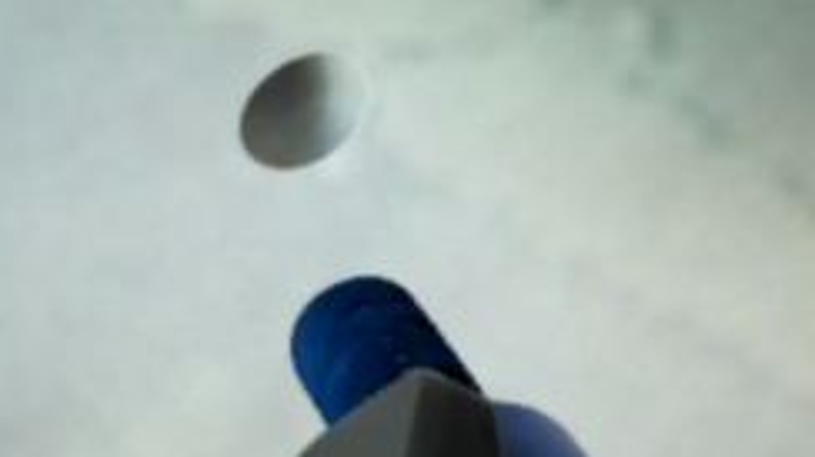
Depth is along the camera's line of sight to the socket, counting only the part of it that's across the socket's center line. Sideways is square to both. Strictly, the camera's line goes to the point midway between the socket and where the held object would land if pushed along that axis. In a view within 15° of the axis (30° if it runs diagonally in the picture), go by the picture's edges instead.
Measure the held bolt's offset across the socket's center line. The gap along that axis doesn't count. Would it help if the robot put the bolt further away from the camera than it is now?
Yes
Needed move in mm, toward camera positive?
-3 mm
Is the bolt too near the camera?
Yes
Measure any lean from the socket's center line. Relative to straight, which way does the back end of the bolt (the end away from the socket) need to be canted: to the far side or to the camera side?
Far side
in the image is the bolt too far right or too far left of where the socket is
too far left
